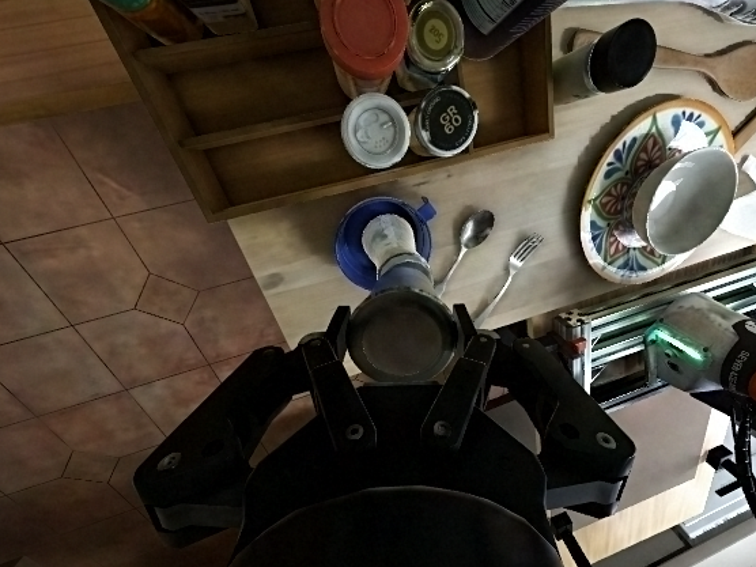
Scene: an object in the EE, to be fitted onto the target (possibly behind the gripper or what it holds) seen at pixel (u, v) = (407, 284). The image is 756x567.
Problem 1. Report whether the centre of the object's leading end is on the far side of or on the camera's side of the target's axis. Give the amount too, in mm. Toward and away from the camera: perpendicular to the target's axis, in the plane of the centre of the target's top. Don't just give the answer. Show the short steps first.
Leading end at (403, 295), target at (407, 284)
Gap along the axis ≈ 7.6 mm
Pushed straight on, it lands at (402, 291)
Its miss has a component of 4.2 px away from the camera
Scale that way ≈ 1.11 px/mm
Offset = 4.2 / 1.11 = 3.8 mm
Final answer: far side, 3.8 mm
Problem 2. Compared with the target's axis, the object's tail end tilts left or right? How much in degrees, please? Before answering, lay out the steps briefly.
Leading end at (403, 295)
50 mm back along its center line: (402, 330)
If it were straight, that would be at (416, 332)
The difference has a component of 12.2 px left
At about 1.64 px/mm, that's 12.2 / 1.64 = 7.4 mm
Its tail end leans asin(7.4 / 50) = 9° that way, so its leading end points right
Final answer: left, 9°
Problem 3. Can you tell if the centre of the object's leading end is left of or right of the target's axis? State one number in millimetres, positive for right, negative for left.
-6.0
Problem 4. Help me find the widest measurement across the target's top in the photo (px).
54 px
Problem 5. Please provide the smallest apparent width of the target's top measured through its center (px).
48 px
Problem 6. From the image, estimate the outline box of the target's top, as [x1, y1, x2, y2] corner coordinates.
[380, 259, 433, 308]
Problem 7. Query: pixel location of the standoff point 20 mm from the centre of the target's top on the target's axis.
(412, 296)
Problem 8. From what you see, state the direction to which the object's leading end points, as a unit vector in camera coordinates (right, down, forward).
[-0.05, -0.30, 0.95]
